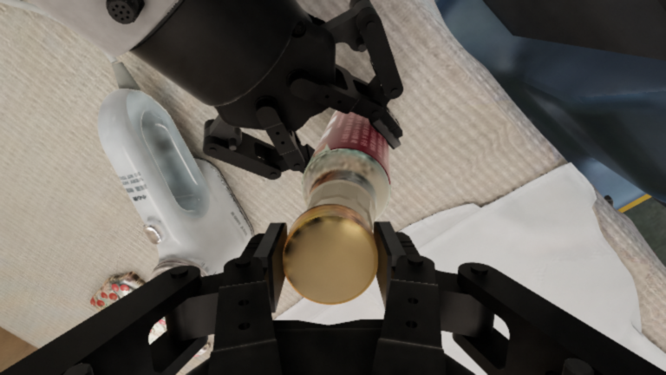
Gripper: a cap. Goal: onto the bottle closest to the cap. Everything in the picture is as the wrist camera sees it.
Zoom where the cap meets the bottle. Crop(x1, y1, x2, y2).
crop(280, 140, 420, 280)
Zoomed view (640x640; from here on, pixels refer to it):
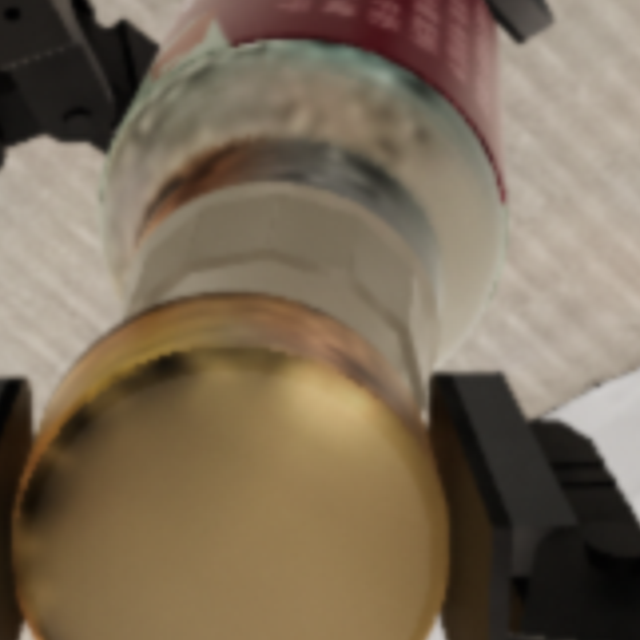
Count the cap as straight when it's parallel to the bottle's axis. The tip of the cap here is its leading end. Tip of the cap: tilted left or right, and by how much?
Left by 4°
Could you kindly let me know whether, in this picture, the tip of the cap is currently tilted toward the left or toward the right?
The tip is tilted toward the left.
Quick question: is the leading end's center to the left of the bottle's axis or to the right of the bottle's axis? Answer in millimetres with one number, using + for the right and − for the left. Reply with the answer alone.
-1
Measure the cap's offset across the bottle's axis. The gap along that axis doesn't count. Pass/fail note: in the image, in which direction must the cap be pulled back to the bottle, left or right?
Right
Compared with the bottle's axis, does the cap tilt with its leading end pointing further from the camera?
yes
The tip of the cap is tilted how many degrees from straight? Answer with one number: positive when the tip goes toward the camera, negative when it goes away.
-15°
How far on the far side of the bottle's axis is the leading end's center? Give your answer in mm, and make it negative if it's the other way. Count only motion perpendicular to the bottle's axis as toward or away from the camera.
+2
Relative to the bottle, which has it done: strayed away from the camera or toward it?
away
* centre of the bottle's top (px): (265, 388)
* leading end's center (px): (232, 481)
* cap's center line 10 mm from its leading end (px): (231, 521)
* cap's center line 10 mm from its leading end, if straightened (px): (219, 543)
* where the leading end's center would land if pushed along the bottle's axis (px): (248, 402)
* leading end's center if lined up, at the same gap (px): (249, 466)
